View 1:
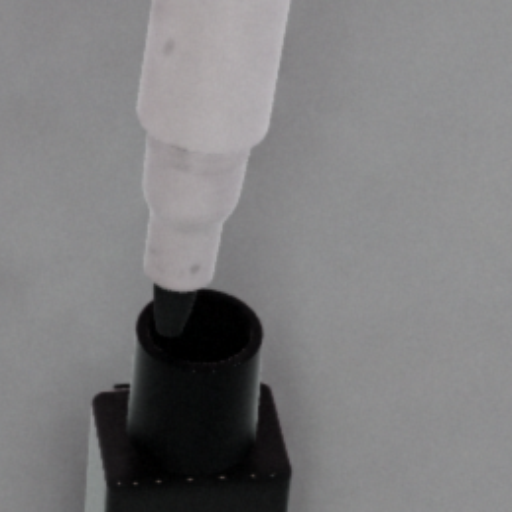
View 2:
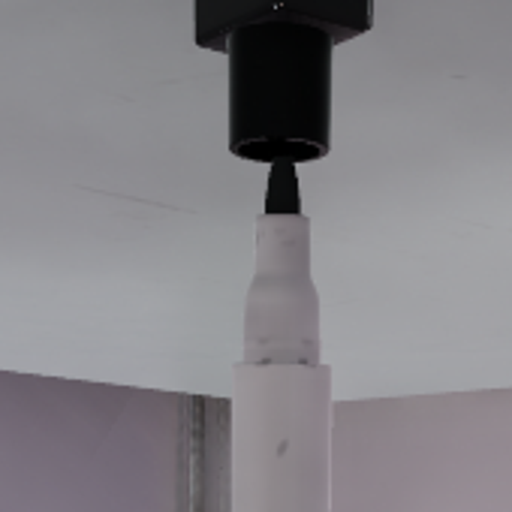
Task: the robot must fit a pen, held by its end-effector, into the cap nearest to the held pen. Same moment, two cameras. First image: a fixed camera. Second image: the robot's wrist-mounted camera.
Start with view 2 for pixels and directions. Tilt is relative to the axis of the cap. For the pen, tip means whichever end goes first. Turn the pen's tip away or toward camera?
away
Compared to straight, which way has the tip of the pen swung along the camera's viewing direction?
Toward the camera
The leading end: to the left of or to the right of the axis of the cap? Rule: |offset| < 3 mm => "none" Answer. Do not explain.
none
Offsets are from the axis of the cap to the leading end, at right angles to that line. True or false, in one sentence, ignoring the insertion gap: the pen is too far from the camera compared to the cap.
False, it is not too far from the camera.
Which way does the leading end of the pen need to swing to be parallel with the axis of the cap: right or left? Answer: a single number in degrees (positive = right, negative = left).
0
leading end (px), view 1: (168, 331)
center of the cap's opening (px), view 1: (199, 328)
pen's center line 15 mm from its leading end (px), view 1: (196, 156)
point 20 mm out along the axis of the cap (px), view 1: (217, 104)
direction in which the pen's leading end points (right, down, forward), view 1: [-0.14, 0.87, 0.48]
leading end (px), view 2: (283, 155)
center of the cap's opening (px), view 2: (279, 150)
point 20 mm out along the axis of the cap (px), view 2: (278, 374)
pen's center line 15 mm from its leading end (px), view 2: (282, 328)
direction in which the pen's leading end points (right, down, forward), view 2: [0.01, -0.99, -0.16]
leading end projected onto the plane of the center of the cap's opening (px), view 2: (283, 142)
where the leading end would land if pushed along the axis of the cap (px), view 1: (167, 344)
